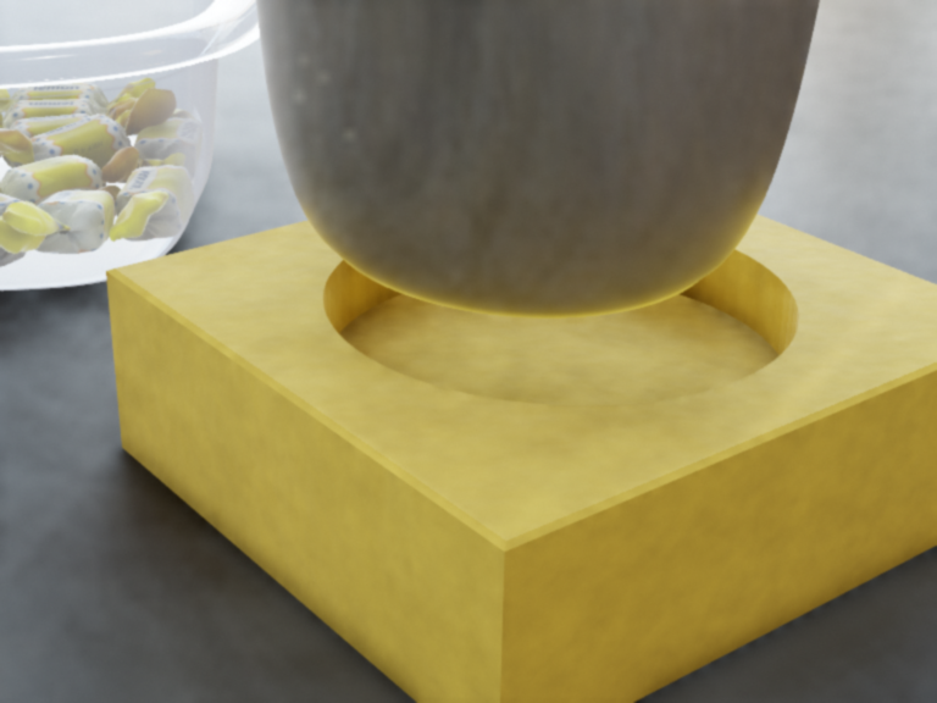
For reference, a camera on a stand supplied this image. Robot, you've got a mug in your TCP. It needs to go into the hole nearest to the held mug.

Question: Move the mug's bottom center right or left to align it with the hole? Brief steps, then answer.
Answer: Bottom at (520, 232), hole at (559, 295)
Gap along the axis ≈ 11.7 mm
Pushed straight in, it lands at (518, 297)
Its miss has a component of 41.0 px left
Scale that way ≈ 5.95 px/mm
Offset = 41.0 / 5.95 = 6.9 mm
=> right
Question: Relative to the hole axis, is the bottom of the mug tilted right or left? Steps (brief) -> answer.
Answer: Bottom at (520, 232)
30 mm back along its center line: (532, 56)
If it were straight, that would be at (525, 53)
The difference has a component of 6.7 px right
At about 6.41 px/mm, that's 6.7 / 6.41 = 1.0 mm
Its upper end leans asin(1.0 / 30) = 2° that way, so its bottom points left
=> left
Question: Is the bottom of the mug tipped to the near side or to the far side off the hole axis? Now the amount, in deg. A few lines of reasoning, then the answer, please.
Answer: Bottom at (520, 232)
30 mm back along its center line: (532, 56)
If it were straight, that would be at (525, 53)
The difference has a component of 2.3 px to the near side
At about 1.72 px/mm, that's 2.3 / 1.72 = 1.3 mm
Its upper end leans asin(1.3 / 30) = 2° that way, so its bottom points to the far side
=> far side, 2 degrees
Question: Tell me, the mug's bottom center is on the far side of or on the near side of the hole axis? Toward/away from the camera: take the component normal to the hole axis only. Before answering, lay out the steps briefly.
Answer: Bottom at (520, 232), hole at (559, 295)
Gap along the axis ≈ 11.7 mm
Pushed straight in, it lands at (518, 297)
Its miss has a component of 3.7 px to the near side
Scale that way ≈ 2.4 px/mm
Offset = 3.7 / 2.4 = 1.5 mm
=> near side
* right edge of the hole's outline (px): (798, 303)
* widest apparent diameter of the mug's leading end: 398 px
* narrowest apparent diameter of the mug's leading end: 164 px
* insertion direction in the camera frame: [-0.01, 0.90, 0.44]
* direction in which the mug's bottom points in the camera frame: [-0.05, 0.88, 0.48]
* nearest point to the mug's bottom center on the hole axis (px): (561, 230)
